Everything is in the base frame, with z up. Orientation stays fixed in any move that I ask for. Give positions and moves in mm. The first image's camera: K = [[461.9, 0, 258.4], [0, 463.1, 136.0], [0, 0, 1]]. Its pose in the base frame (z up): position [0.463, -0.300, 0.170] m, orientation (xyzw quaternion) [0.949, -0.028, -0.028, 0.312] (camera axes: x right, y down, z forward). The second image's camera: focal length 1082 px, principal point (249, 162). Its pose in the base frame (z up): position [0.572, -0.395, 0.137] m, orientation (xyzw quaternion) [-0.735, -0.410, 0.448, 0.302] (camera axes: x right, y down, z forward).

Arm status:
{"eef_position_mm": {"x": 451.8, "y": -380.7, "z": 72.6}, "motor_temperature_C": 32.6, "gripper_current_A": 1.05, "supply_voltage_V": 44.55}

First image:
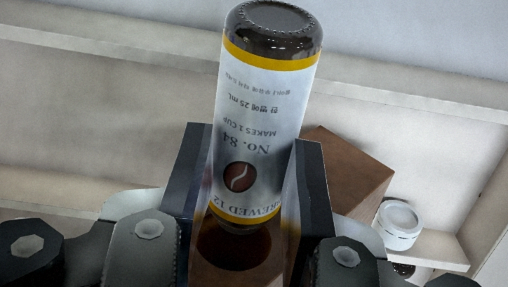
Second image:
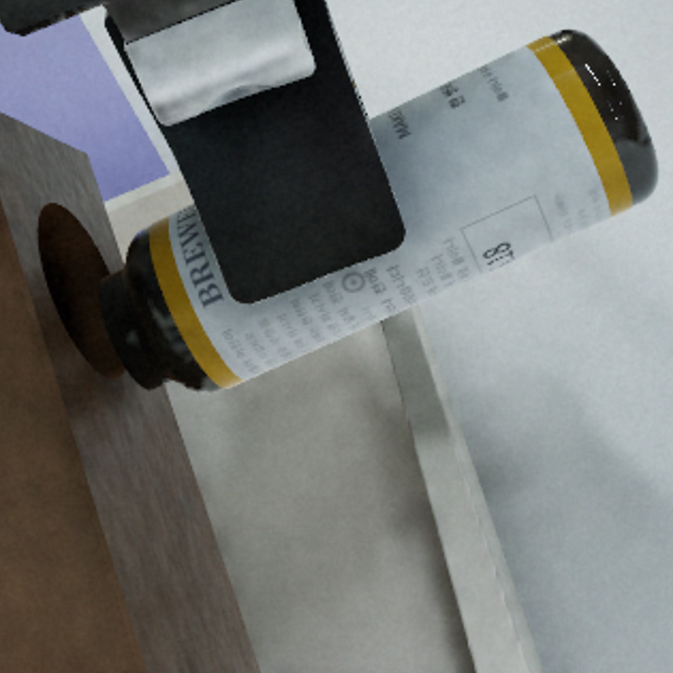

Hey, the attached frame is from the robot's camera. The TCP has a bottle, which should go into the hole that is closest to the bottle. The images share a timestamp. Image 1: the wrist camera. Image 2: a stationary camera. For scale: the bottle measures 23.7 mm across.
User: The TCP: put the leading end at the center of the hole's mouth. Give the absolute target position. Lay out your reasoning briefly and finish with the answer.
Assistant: Now at {"x": 451.8, "y": -380.7, "z": 72.6}
Move by {"x": -1.7, "y": -2.0, "z": 7.9}
x: 451.8 - 1.7 = 450.1
y: -380.7 - 2.0 = -382.7
z: 72.6 + 7.9 = 80.5
Answer: {"x": 450.1, "y": -382.7, "z": 80.5}

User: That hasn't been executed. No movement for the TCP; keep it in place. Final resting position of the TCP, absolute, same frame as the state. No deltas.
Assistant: {"x": 451.8, "y": -380.7, "z": 72.6}
